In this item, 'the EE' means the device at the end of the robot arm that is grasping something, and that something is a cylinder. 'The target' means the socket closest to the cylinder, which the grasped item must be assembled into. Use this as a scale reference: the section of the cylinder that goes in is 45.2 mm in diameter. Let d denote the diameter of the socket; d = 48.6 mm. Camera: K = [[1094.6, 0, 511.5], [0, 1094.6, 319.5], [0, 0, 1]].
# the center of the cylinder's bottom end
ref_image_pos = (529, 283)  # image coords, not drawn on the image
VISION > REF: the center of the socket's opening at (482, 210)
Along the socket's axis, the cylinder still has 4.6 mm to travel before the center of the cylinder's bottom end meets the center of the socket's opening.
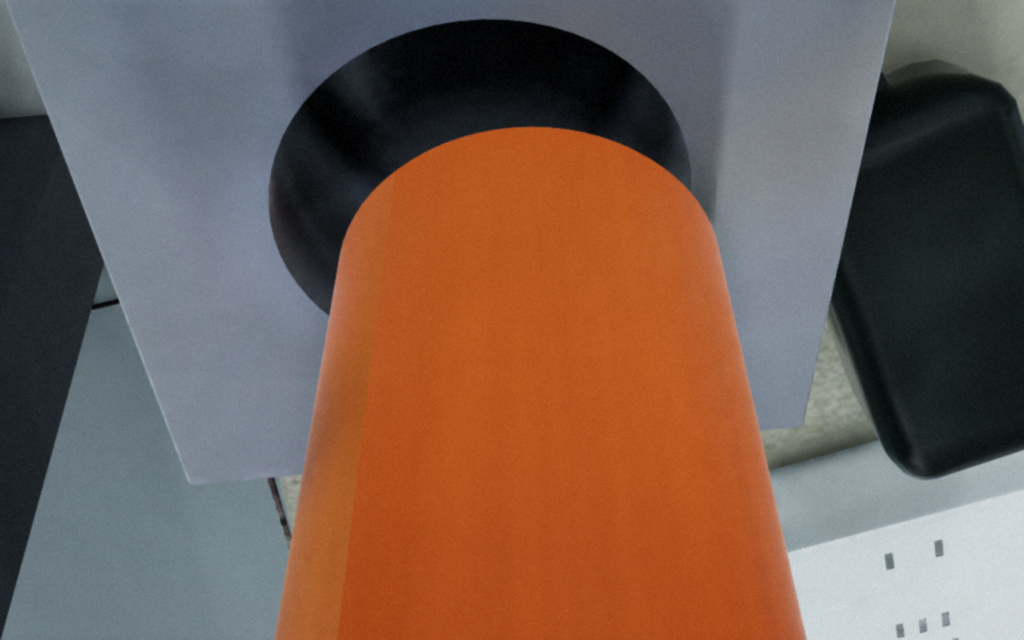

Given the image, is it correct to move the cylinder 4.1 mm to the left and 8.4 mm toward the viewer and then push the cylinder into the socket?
No. Tilt the cylinder's tail end 5 degrees to the right, pivoting on its leading end. Then make that move, and slide it straight in.
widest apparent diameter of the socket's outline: 421 px
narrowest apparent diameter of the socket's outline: 339 px
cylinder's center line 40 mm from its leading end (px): (536, 567)
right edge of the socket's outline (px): (692, 178)
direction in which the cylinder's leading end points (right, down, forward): [-0.01, -0.68, 0.73]
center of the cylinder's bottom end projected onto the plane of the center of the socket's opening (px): (525, 259)
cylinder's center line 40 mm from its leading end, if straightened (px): (576, 563)
